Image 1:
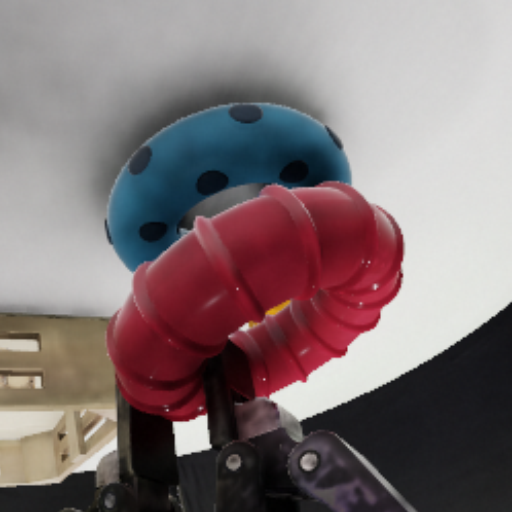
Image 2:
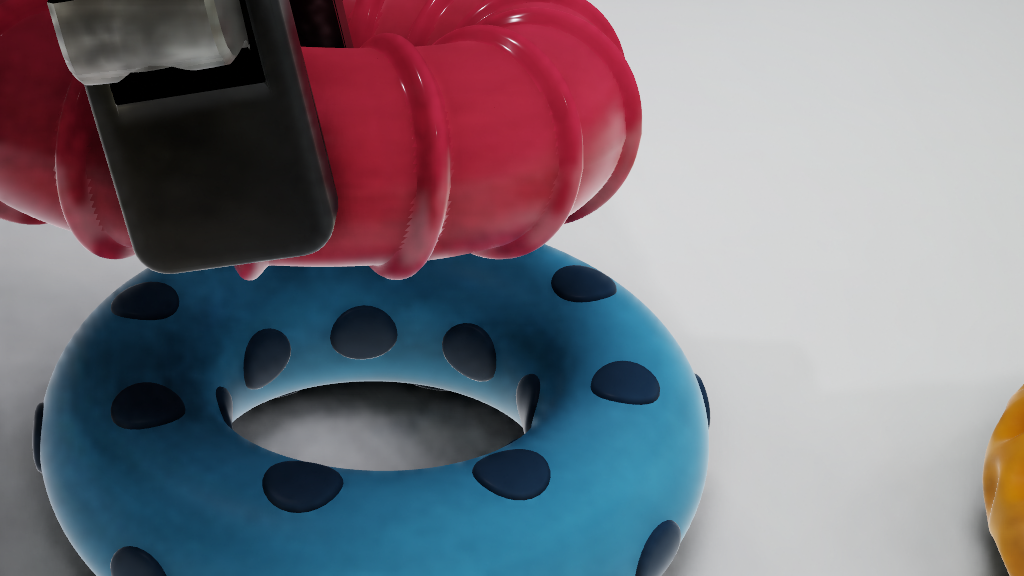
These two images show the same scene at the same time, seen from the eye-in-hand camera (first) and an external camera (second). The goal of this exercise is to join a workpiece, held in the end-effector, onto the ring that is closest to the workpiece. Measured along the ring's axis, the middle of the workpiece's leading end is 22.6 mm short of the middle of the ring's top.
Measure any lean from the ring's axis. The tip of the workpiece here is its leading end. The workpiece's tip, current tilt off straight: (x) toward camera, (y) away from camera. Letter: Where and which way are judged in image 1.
y
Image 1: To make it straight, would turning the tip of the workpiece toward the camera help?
Yes
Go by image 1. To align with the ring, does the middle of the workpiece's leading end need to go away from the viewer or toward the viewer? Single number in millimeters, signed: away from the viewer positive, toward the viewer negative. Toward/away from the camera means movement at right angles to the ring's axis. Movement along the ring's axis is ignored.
13.5
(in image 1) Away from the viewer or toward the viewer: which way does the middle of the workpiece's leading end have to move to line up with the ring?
Away
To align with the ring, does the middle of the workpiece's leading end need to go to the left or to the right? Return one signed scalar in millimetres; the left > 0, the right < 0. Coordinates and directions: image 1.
-4.7
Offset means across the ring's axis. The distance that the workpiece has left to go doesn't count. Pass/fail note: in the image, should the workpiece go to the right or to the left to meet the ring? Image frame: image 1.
To the right
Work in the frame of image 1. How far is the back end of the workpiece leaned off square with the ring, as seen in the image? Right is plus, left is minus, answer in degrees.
10.9°
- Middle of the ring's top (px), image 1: (244, 241)
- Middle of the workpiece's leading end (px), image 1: (242, 280)
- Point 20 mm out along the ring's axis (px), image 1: (259, 287)
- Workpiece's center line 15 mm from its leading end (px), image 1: (264, 318)
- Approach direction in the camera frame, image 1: [-0.22, -0.84, 0.50]
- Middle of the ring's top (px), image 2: (378, 334)
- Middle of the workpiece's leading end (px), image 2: (277, 190)
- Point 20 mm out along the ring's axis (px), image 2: (381, 211)
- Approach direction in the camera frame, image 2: [-0.06, 0.86, 0.51]
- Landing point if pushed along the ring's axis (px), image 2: (278, 330)
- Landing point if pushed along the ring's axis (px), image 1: (224, 225)
